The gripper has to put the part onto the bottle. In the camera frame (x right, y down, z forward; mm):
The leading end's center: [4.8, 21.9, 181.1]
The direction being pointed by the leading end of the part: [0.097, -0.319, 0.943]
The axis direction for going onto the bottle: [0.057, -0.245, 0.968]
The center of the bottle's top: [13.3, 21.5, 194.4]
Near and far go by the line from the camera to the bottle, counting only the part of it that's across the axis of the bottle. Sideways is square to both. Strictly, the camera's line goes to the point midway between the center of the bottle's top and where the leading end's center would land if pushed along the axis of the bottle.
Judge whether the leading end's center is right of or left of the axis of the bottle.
left

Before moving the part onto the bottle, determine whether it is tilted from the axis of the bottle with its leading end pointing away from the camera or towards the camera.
towards

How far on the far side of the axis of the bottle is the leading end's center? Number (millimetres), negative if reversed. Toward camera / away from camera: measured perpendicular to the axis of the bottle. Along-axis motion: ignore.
-3

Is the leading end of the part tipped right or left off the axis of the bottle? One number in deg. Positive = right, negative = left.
2
